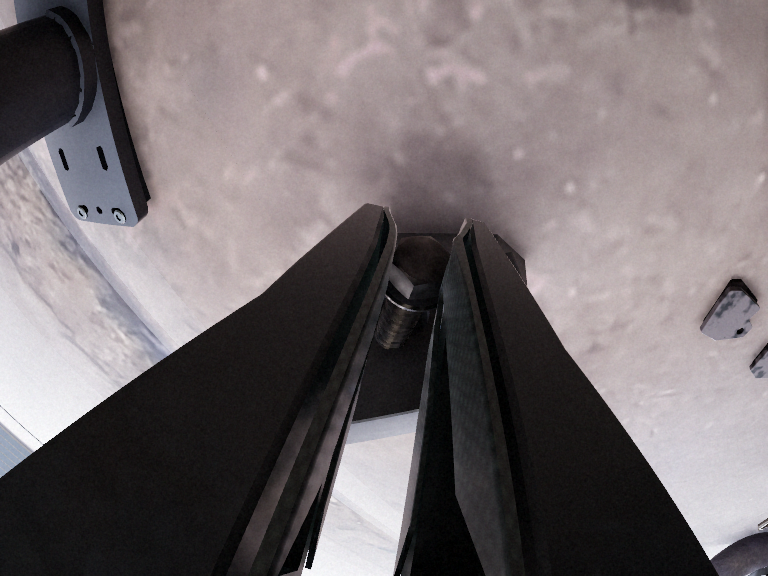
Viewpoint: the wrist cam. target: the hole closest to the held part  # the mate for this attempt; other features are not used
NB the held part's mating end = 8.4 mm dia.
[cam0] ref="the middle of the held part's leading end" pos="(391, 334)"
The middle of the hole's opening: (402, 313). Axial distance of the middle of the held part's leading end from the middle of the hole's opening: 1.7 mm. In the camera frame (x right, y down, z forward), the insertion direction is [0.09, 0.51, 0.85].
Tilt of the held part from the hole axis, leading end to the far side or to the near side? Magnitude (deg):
far side, 2°

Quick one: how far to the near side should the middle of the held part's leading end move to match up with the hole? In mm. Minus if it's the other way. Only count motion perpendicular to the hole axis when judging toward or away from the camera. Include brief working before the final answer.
Leading end at (391, 334), hole at (402, 313)
Gap along the axis ≈ 1.7 mm
Pushed straight in, it lands at (391, 337)
Its miss has a component of 22.3 px to the near side
Scale that way ≈ 3.48 px/mm
Offset = 22.3 / 3.48 = 6.4 mm
Answer: -6.4

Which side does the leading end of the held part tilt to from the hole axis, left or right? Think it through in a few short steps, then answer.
Leading end at (391, 334)
30 mm back along its center line: (418, 270)
If it were straight, that would be at (380, 267)
The difference has a component of 38.1 px right
At about 5.39 px/mm, that's 38.1 / 5.39 = 7.1 mm
Its tail end leans asin(7.1 / 30) = 14° that way, so its leading end points left
Answer: left

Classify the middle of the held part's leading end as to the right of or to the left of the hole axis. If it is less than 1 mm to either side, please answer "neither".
left

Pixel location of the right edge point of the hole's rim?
(429, 309)

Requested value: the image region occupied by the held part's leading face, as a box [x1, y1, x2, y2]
[374, 319, 408, 350]

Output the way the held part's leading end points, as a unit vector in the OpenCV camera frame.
[-0.15, 0.50, 0.85]
